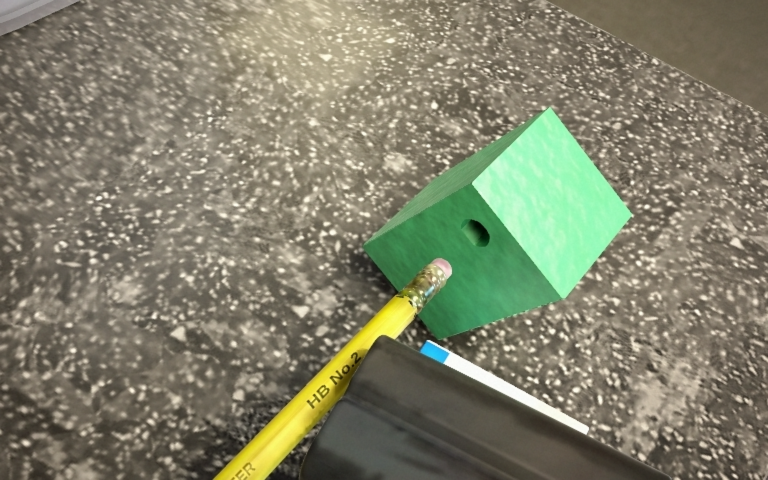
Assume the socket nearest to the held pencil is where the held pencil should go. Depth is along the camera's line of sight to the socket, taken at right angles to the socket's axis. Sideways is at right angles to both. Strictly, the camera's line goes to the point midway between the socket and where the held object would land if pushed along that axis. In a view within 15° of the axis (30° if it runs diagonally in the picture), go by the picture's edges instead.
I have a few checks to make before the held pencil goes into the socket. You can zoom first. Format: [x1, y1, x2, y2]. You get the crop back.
[360, 180, 510, 330]
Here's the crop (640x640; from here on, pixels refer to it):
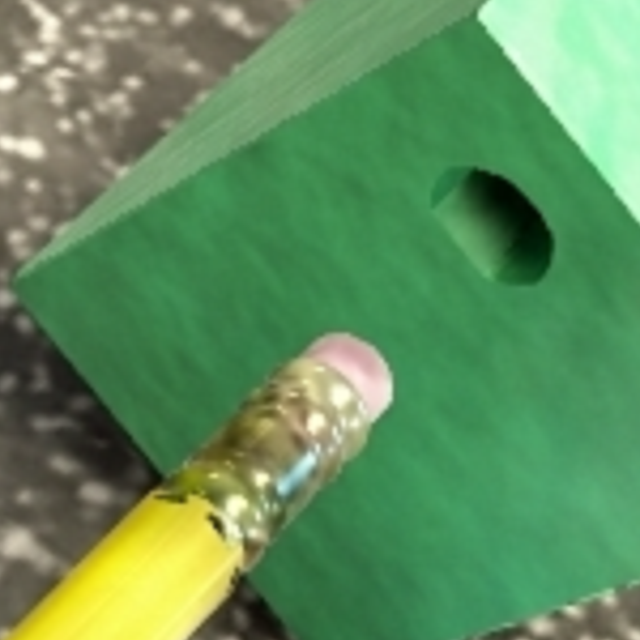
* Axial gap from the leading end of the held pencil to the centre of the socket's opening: 16 mm
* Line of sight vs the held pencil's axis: 45 deg
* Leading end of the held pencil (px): (354, 370)
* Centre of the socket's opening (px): (491, 226)
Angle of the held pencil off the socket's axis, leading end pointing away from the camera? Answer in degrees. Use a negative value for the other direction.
+10
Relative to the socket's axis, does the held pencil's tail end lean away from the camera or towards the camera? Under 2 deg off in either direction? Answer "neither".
Towards
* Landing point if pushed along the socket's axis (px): (495, 224)
